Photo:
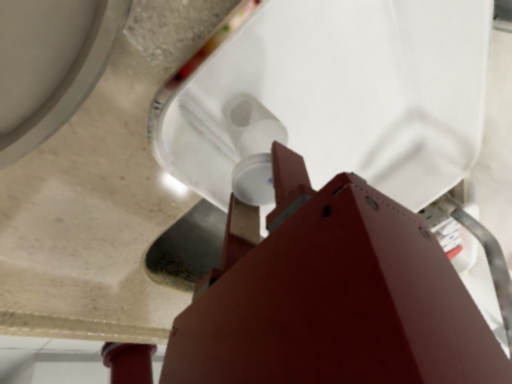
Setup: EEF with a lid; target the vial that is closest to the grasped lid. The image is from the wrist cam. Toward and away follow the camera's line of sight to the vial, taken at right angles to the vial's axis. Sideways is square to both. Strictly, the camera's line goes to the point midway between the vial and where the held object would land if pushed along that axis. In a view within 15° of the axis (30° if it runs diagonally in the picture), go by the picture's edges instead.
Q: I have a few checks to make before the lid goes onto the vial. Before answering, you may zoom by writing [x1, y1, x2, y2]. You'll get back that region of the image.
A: [190, 90, 350, 250]
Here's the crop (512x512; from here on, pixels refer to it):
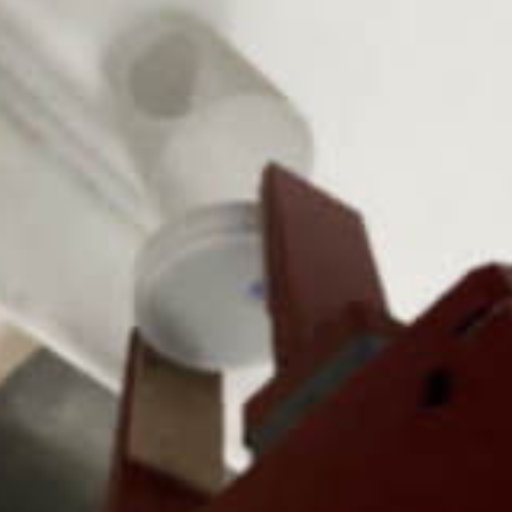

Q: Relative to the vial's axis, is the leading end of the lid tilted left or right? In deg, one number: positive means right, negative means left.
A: +16

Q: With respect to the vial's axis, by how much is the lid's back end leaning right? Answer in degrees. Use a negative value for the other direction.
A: -16

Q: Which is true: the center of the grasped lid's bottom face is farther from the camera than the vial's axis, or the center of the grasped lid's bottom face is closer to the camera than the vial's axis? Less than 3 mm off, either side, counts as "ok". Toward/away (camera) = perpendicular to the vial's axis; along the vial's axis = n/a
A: farther

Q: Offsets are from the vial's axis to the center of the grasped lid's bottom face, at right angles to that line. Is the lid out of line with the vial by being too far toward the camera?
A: No

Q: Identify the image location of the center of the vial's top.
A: [236, 175]

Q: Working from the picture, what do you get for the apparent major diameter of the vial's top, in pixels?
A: 178 px

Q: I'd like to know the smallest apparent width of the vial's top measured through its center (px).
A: 136 px

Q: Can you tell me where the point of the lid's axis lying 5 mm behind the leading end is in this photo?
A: [232, 294]

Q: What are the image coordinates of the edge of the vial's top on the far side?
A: [271, 230]

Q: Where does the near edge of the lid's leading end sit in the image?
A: [184, 211]

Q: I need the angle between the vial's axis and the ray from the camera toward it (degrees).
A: 39°

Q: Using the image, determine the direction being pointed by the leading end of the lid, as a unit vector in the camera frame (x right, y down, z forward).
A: [-0.08, -0.73, 0.68]

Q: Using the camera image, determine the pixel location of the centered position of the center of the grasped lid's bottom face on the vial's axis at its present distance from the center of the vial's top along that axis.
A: [267, 218]

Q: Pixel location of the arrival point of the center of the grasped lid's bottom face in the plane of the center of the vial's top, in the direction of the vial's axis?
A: [202, 234]
